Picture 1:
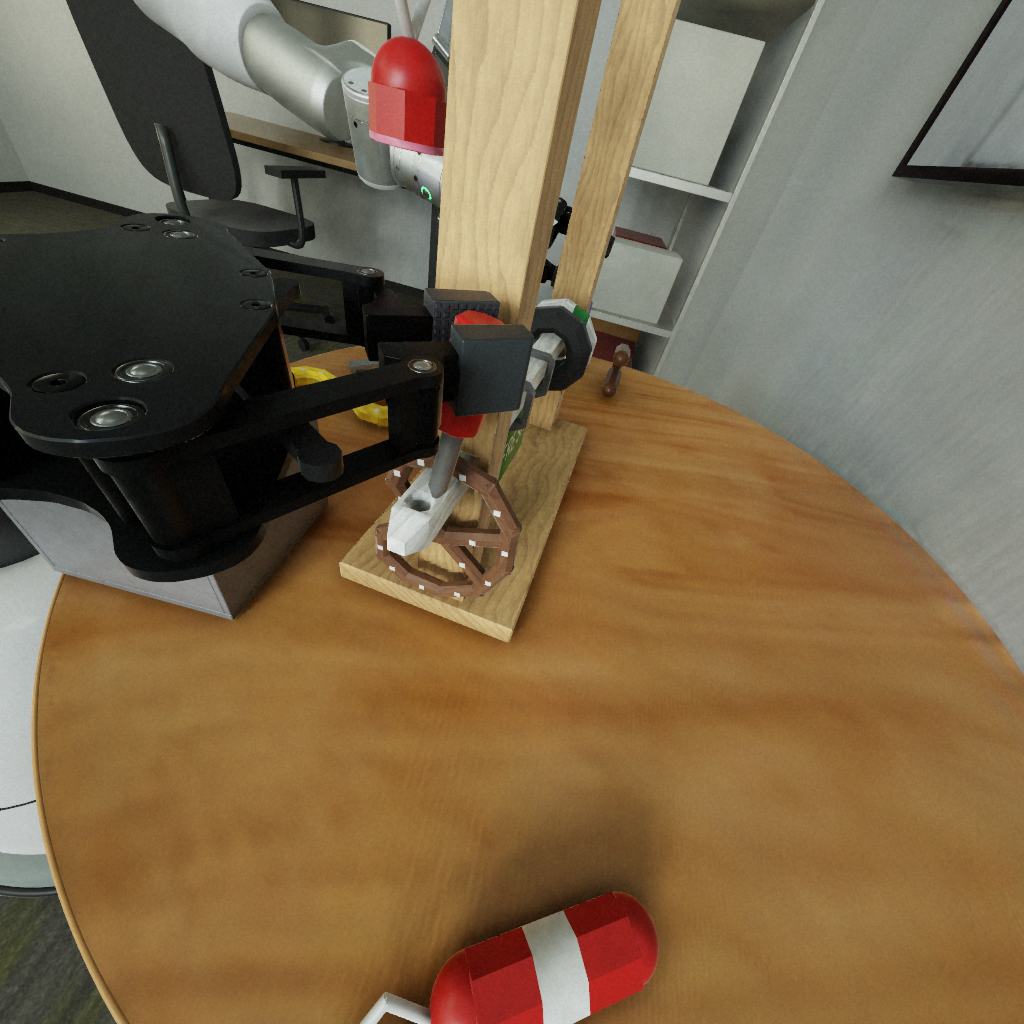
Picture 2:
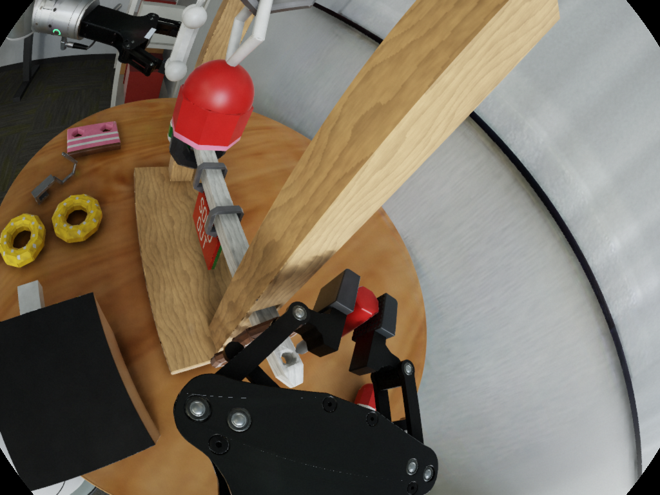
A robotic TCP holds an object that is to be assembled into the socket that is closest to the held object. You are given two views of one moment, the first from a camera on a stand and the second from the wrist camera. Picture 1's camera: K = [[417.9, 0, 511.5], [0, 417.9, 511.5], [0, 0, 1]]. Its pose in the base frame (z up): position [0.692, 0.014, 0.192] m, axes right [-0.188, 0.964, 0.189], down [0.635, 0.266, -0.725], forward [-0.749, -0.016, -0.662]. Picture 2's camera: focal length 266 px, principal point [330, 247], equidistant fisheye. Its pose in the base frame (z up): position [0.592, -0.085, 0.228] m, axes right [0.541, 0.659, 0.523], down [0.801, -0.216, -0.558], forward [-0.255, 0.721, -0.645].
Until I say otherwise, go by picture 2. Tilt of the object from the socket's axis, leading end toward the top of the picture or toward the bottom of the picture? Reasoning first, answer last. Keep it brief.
Leading end at [297, 351]
50 mm back along its center line: [358, 306]
If it were straight, that would be at [352, 317]
The difference has a component of 13.4 px toward the top of the picture
At about 2.22 px/mm, that's 13.4 / 2.22 = 6.0 mm
Its rear end leans asin(6.0 / 50) = 7° that way, so its leading end points toward the bottom of the picture
Final answer: down
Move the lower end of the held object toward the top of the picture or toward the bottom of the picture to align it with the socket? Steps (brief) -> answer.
Leading end at [297, 351], socket at [288, 357]
Gap along the axis ≈ 3.5 mm
Pushed straight in, it lands at [294, 353]
Its miss has a component of 5.5 px toward the top of the picture
Scale that way ≈ 1.73 px/mm
Offset = 5.5 / 1.73 = 3.2 mm
Final answer: down
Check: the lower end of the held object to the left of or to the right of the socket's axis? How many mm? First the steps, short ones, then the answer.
Leading end at [297, 351], socket at [288, 357]
Gap along the axis ≈ 3.5 mm
Pushed straight in, it lands at [294, 353]
Its miss has a component of 5.9 px to the right
Scale that way ≈ 1.73 px/mm
Offset = 5.9 / 1.73 = 3.4 mm
Final answer: right, 3.4 mm
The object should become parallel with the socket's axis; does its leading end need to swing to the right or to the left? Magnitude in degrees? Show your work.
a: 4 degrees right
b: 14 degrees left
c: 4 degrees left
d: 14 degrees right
Leading end at [297, 351]
50 mm back along its center line: [358, 306]
If it were straight, that would be at [352, 317]
The difference has a component of 7.6 px to the right
At about 2.09 px/mm, that's 7.6 / 2.09 = 3.6 mm
Its rear end leans asin(3.6 / 50) = 4° that way, so its leading end points to the left
Final answer: a
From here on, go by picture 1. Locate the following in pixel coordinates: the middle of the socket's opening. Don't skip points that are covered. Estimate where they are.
[420, 501]
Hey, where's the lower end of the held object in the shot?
[435, 496]
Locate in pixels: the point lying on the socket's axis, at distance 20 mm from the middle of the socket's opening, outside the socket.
[423, 450]
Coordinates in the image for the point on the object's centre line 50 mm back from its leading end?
[478, 345]
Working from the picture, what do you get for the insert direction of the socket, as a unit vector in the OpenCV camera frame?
[-0.19, 0.73, 0.66]
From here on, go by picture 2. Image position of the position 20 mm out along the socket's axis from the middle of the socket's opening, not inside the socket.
[305, 347]
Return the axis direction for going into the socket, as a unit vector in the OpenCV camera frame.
[-0.52, 0.56, 0.64]
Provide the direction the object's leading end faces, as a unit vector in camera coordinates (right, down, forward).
[-0.58, 0.62, 0.53]
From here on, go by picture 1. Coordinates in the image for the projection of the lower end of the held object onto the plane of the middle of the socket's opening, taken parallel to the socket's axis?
[434, 504]
